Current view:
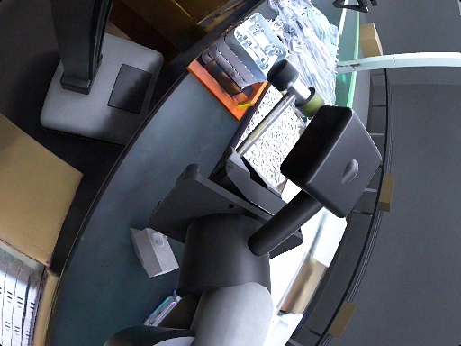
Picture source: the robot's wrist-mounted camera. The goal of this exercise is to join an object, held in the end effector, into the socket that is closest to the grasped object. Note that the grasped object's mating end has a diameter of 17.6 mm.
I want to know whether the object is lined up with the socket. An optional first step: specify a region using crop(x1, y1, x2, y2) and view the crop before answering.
crop(110, 170, 210, 270)
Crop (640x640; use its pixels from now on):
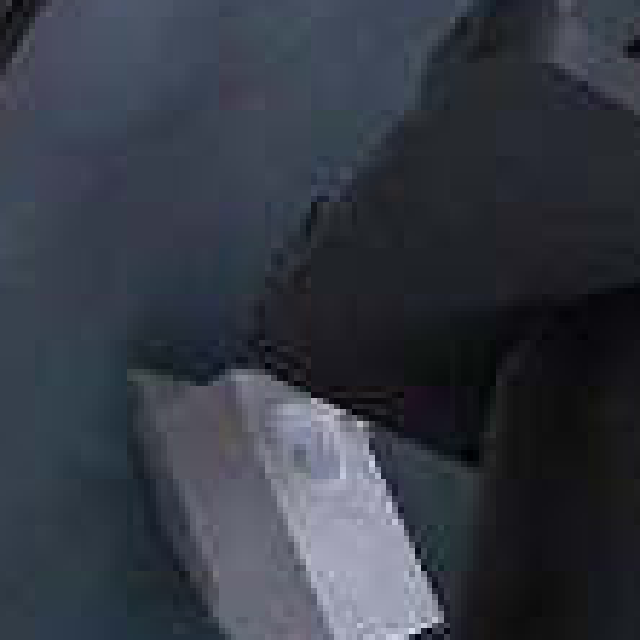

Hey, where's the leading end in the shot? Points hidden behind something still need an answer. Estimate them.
(355, 420)

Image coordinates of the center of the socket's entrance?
(310, 442)

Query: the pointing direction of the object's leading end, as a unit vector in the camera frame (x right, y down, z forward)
[-0.63, 0.67, 0.40]

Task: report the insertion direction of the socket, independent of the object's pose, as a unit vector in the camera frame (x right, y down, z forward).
[-0.84, 0.52, 0.11]

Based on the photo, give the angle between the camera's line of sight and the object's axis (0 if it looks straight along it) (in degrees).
40 deg

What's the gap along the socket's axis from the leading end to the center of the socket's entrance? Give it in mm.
14.2 mm

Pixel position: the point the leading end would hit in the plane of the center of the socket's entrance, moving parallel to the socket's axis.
(311, 445)

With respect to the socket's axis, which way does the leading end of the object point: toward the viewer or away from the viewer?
away

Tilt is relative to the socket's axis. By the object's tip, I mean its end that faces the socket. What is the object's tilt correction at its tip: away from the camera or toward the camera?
The tip needs 20° toward the camera.

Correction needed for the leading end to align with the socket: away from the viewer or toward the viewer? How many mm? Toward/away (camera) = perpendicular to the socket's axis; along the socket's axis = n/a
Can't tell exactly from this view: somewhere between 6.0 mm toward and 5.0 mm away. A closer look or another angle would help.
